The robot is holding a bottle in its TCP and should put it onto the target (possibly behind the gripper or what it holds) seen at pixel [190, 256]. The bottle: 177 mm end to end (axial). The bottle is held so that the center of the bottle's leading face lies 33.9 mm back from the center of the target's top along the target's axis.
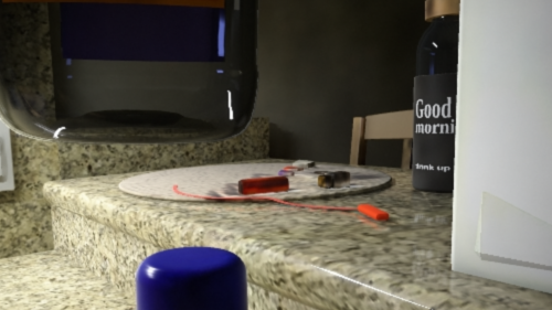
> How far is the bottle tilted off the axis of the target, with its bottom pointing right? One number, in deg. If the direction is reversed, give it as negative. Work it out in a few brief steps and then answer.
Bottom at (134, 135)
20 mm back along its center line: (133, 54)
If it were straight, that would be at (129, 54)
The difference has a component of 3.4 px right
At about 4.1 px/mm, that's 3.4 / 4.1 = 0.8 mm
Its tail end leans asin(0.8 / 20) = 2° that way, so its bottom points left
Answer: -2
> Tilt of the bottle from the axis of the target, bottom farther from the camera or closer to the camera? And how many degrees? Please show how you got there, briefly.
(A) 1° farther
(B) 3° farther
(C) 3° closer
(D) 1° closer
Bottom at (134, 135)
20 mm back along its center line: (133, 54)
If it were straight, that would be at (129, 54)
The difference has a component of 0.5 px closer to the camera
At about 0.55 px/mm, that's 0.5 / 0.55 = 0.9 mm
Its tail end leans asin(0.9 / 20) = 3° that way, so its bottom points farther from the camera
Answer: B
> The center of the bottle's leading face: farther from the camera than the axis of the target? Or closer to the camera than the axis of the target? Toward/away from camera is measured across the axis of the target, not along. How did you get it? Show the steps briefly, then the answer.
Bottom at (134, 135), target at (190, 256)
Gap along the axis ≈ 33.9 mm
Pushed straight on, it lands at (140, 265)
Its miss has a component of 5.8 px closer to the camera
Scale that way ≈ 1.01 px/mm
Offset = 5.8 / 1.01 = 5.7 mm
Answer: Closer
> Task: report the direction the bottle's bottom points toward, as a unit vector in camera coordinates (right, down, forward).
[-0.02, 0.98, 0.18]
